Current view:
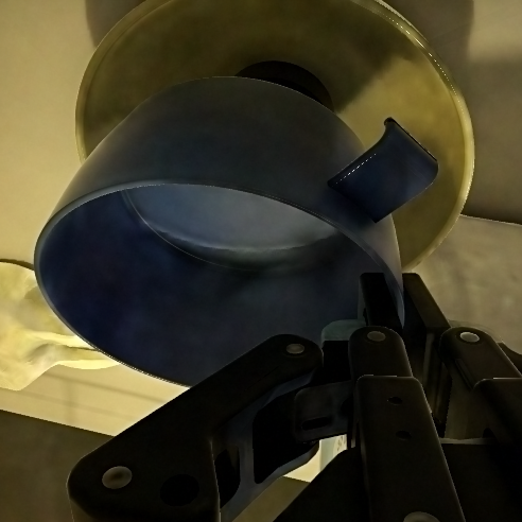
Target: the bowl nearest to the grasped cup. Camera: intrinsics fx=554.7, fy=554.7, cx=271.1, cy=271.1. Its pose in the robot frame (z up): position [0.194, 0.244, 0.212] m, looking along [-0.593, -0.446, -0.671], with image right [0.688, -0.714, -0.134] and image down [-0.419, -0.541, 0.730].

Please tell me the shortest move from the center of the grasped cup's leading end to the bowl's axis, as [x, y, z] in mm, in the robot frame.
[3.1, -6.6, 0.0]
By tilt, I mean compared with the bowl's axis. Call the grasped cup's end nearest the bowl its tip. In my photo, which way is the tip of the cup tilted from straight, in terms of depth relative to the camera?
Toward the camera
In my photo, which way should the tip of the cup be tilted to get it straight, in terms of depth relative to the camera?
Away from the camera
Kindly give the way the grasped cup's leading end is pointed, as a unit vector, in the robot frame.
[0.04, 0.06, -1.00]
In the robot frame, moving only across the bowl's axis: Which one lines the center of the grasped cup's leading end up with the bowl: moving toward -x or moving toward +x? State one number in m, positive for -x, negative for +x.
-0.0031
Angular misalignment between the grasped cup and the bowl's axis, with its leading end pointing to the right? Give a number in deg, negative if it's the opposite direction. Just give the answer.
-1.7
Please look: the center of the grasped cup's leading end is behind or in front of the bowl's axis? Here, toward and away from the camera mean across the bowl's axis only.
in front
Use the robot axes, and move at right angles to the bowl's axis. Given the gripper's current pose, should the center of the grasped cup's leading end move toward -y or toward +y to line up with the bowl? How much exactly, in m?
0.0066 m -y
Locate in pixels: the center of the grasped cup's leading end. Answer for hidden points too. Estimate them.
[244, 190]
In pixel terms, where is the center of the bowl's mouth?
[267, 180]
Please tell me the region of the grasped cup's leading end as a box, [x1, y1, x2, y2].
[114, 73, 376, 270]
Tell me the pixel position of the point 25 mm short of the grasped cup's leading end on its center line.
[233, 243]
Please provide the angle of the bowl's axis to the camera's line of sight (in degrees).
38.8
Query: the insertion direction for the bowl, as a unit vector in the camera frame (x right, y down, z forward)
[0.13, -0.73, 0.67]
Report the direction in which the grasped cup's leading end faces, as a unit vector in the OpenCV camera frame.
[0.12, -0.78, 0.62]
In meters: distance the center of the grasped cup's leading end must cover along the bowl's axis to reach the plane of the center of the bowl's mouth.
0.0094 m
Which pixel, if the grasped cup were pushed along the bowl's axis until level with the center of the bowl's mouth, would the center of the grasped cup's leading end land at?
[248, 173]
